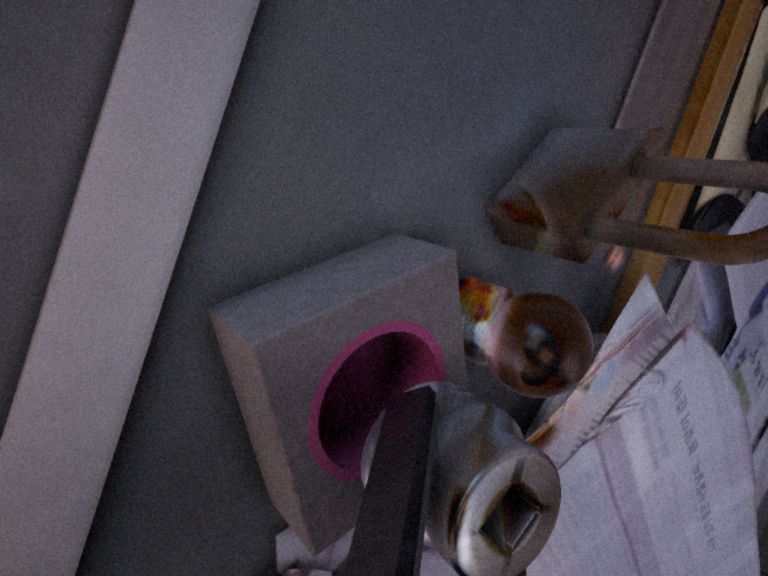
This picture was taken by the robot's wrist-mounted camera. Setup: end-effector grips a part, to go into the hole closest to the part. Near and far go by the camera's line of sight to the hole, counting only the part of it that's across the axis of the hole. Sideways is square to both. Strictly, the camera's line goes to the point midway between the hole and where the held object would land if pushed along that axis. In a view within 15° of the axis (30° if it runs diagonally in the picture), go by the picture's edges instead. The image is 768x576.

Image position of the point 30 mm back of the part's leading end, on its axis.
(489, 501)

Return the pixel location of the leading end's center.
(423, 448)

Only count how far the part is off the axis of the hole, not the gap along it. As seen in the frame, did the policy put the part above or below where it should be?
Below

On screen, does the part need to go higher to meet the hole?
Yes

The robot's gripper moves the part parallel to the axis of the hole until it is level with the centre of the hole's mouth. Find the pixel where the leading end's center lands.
(402, 432)

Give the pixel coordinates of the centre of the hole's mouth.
(383, 402)

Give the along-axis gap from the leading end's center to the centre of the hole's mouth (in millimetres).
9.8 mm

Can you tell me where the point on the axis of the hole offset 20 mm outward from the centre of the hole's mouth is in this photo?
(428, 434)

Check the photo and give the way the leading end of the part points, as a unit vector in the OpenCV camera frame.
[-0.48, -0.16, 0.86]

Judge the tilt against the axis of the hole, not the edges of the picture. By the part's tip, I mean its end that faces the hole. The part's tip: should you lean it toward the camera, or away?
toward

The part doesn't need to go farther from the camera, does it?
No, it doesn't.
